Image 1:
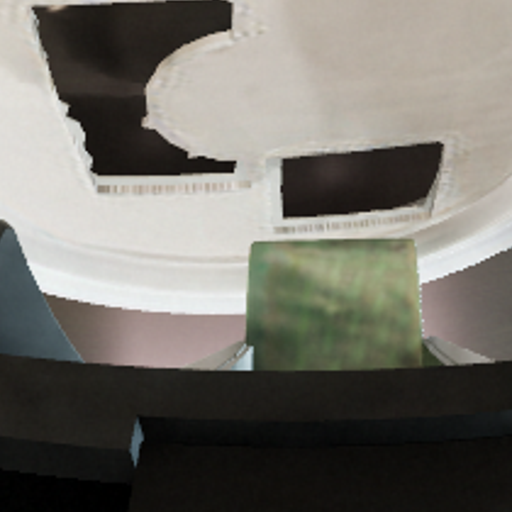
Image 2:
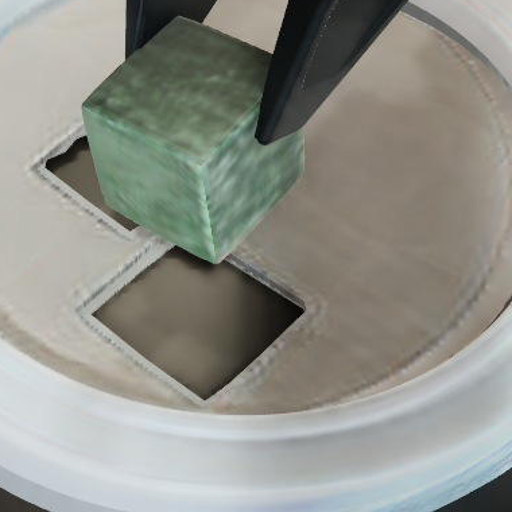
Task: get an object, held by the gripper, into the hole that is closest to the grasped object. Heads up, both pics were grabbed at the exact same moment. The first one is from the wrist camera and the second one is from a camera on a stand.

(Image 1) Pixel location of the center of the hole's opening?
(356, 192)
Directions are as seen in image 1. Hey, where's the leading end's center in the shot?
(334, 263)
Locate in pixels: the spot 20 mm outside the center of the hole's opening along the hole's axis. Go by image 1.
(368, 274)
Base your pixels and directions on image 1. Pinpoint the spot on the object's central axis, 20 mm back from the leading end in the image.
(336, 363)
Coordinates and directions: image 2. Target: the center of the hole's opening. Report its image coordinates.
(191, 309)
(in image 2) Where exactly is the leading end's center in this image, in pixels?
(204, 190)
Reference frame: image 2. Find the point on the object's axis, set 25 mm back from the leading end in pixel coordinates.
(190, 101)
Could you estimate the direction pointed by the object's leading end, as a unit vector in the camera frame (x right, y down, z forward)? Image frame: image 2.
[0.19, 0.56, 0.81]
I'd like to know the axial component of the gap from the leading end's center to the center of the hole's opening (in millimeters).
22 mm
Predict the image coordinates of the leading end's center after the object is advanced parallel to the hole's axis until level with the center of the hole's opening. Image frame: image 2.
(201, 259)
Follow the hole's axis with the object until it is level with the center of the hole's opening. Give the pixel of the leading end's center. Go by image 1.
(322, 167)
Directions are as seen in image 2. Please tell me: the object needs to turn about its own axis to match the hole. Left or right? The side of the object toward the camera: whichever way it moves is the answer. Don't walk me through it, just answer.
Left
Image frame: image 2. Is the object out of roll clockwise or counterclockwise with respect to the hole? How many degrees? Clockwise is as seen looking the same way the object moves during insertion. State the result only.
Counterclockwise, 2 degrees
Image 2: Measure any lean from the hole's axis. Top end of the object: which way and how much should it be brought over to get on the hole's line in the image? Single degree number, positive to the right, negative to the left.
8°
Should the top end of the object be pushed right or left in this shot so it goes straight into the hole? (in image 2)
Right.
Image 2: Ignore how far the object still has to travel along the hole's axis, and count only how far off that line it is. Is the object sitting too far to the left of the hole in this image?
No
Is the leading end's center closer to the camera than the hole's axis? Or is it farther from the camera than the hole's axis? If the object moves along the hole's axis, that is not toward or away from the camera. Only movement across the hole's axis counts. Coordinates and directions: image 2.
Farther
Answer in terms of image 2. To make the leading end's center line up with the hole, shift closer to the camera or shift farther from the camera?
Closer
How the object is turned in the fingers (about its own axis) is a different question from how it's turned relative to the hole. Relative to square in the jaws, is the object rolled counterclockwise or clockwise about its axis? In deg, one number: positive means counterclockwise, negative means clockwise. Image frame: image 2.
1
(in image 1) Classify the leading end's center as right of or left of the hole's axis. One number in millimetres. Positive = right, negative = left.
-6
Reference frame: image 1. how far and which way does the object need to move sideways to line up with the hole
6 mm right
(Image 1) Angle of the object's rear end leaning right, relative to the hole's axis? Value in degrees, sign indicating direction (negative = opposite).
-6
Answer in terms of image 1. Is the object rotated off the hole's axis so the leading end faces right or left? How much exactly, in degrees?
Right, 6 degrees
